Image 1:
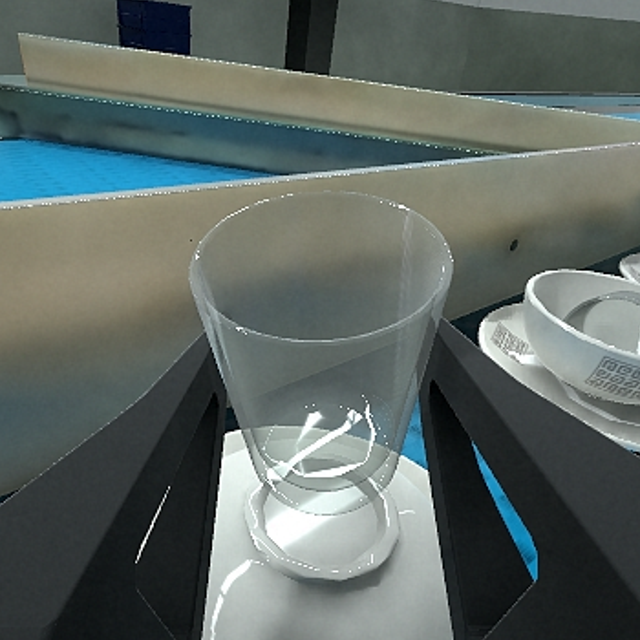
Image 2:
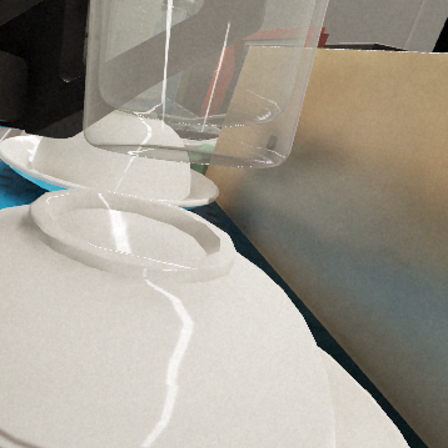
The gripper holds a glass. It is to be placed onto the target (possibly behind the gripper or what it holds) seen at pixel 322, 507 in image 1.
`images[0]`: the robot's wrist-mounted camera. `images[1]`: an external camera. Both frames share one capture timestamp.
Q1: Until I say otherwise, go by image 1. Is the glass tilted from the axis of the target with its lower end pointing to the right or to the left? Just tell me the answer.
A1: Right
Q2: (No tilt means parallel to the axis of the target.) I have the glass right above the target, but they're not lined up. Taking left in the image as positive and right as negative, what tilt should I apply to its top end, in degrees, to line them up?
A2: -7°
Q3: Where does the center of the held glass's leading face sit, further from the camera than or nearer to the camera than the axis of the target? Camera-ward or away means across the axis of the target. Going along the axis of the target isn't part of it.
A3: Further
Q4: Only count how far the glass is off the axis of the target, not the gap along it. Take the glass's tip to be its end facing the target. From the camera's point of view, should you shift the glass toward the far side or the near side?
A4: The near side
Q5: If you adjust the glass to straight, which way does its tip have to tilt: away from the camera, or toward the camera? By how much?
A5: Toward the camera, 13 degrees
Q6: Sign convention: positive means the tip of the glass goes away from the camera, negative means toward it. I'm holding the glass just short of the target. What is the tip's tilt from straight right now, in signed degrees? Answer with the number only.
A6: 13
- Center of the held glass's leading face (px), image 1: (324,452)
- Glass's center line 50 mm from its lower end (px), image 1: (321,320)
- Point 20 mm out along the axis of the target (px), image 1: (332,459)
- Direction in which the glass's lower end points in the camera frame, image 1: [0.06, 0.68, 0.73]
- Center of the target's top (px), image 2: (133,220)
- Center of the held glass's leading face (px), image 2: (180,157)
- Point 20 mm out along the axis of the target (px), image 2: (155,129)
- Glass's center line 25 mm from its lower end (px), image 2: (199,28)
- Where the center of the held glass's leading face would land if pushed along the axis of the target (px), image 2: (161,229)
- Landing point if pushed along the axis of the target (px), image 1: (317,489)
